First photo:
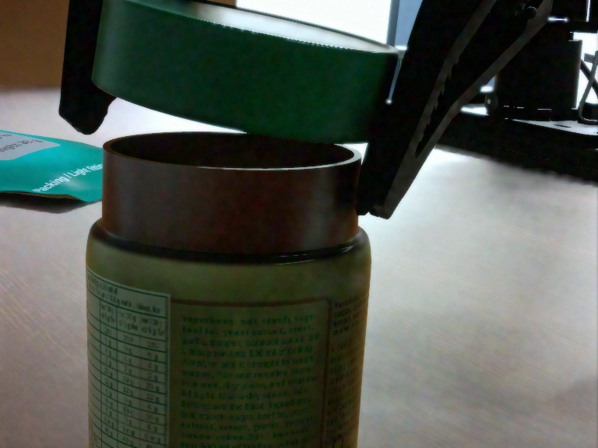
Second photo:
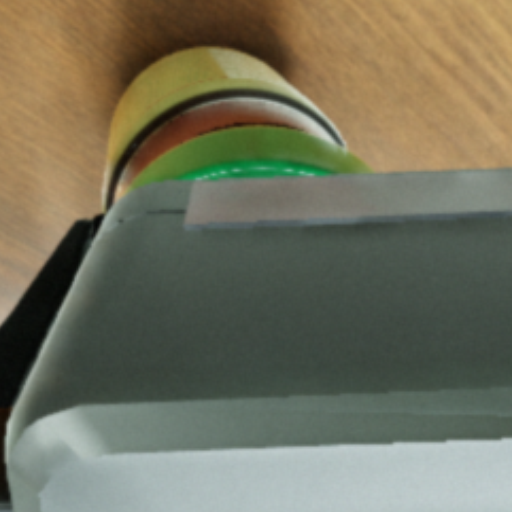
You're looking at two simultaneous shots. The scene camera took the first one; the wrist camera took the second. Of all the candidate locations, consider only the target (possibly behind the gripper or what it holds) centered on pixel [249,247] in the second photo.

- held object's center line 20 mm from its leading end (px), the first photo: (254, 19)
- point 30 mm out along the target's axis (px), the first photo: (237, 15)
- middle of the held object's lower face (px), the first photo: (236, 106)
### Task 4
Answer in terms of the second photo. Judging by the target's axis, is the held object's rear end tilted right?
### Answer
no
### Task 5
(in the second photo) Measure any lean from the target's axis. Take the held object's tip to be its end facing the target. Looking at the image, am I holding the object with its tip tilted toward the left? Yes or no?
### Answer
No
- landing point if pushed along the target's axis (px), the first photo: (235, 147)
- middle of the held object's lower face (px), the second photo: (257, 273)
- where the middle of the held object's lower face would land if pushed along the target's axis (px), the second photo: (249, 252)
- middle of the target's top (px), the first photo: (233, 148)
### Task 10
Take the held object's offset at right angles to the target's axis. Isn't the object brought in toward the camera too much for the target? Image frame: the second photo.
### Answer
No
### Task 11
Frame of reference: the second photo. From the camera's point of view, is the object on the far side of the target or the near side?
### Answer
The far side
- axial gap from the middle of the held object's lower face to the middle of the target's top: 9.6 mm
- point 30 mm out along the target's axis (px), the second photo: (279, 322)
